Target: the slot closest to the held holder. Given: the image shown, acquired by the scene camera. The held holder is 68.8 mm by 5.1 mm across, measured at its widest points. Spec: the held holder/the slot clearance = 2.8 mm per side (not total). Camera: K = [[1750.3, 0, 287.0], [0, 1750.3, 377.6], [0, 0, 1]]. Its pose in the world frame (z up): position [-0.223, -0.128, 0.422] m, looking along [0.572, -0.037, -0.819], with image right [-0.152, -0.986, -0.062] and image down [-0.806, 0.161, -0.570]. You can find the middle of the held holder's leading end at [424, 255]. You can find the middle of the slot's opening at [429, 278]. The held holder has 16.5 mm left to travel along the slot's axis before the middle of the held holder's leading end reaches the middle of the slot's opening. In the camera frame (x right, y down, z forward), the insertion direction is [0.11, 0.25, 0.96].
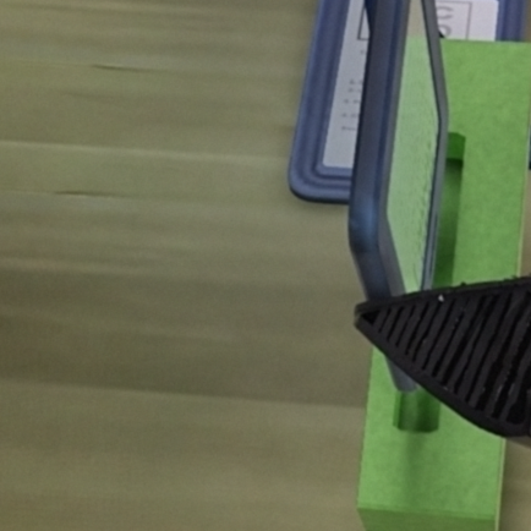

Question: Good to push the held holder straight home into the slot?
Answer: Yes. It's lined up and straight, so guide it straight in.

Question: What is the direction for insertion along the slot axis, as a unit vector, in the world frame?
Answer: [0.33, -0.11, -0.94]

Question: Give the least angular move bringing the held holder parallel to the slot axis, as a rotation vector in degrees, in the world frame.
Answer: [1, 0, 1]

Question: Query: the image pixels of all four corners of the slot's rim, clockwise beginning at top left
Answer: [422, 130], [466, 133], [438, 433], [392, 429]

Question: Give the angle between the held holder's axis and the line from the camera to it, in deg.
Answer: 19°

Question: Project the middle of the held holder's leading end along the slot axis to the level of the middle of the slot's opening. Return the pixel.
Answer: [426, 277]
